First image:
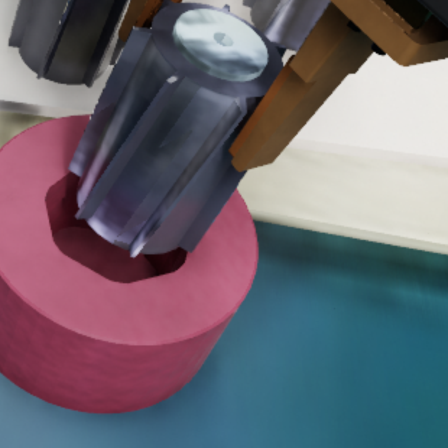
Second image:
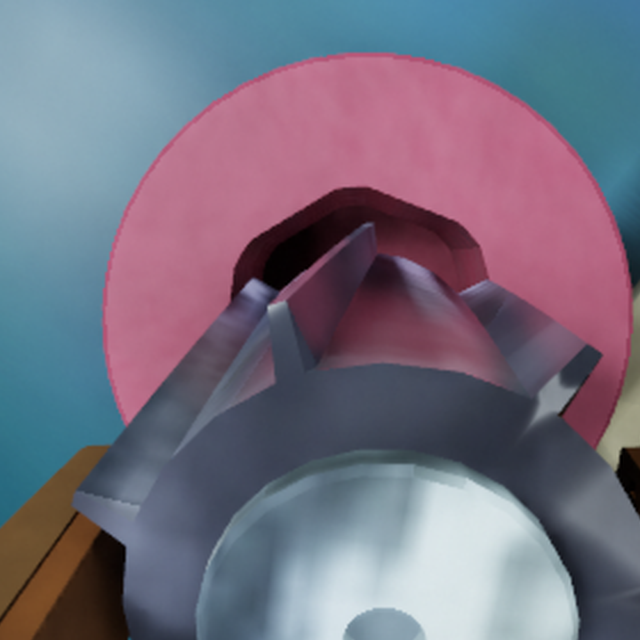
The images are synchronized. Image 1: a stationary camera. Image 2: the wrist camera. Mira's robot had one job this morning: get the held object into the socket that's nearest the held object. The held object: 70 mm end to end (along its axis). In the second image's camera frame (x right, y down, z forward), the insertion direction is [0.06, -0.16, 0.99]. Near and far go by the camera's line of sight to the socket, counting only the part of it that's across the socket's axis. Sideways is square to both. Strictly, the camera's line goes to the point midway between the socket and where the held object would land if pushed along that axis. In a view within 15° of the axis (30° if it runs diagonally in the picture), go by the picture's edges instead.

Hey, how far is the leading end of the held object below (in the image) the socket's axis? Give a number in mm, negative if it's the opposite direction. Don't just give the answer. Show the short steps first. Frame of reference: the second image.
Leading end at x=366, y=367, socket at x=361, y=333
Gap along the axis ≈ 2.5 mm
Pushed straight in, it lands at x=366, y=364
Its miss has a component of 31.0 px toward the bottom of the picture
Scale that way ≈ 5.57 px/mm
Offset = 31.0 / 5.57 = 5.6 mm
Answer: 5.6
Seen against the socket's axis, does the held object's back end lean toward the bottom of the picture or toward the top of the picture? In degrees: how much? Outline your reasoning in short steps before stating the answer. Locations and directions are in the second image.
Leading end at x=366, y=367
50 mm back along its center line: x=375, y=506
If it were straight, that would be at x=373, y=449
The difference has a component of 58.3 px toward the bottom of the picture
At about 9.63 px/mm, that's 58.3 / 9.63 = 6.1 mm
Its back end leans asin(6.1 / 50) = 7° that way, so its leading end points toward the top of the picture
Answer: down, 7 degrees
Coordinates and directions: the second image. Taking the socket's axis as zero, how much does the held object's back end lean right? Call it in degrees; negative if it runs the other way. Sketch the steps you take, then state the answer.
Leading end at x=366, y=367
50 mm back along its center line: x=375, y=506
If it were straight, that would be at x=373, y=449
The difference has a component of 3.1 px right
At about 10.07 px/mm, that's 3.1 / 10.07 = 0.3 mm
Its back end leans asin(0.3 / 50) = 0° that way
Answer: 0
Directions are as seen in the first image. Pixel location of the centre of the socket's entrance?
x=120, y=218
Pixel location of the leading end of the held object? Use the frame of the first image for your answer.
x=134, y=206
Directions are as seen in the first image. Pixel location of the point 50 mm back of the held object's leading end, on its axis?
x=194, y=93
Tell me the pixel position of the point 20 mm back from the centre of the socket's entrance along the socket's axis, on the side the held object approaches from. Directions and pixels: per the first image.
x=135, y=179
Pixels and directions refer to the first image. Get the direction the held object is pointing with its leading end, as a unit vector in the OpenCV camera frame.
[-0.28, 0.63, 0.72]
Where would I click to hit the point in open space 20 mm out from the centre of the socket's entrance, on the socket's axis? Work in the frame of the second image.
x=361, y=348
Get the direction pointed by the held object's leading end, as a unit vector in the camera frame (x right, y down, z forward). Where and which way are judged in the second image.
[0.05, -0.28, 0.96]
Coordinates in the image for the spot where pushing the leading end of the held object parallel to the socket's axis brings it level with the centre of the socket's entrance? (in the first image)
x=132, y=211
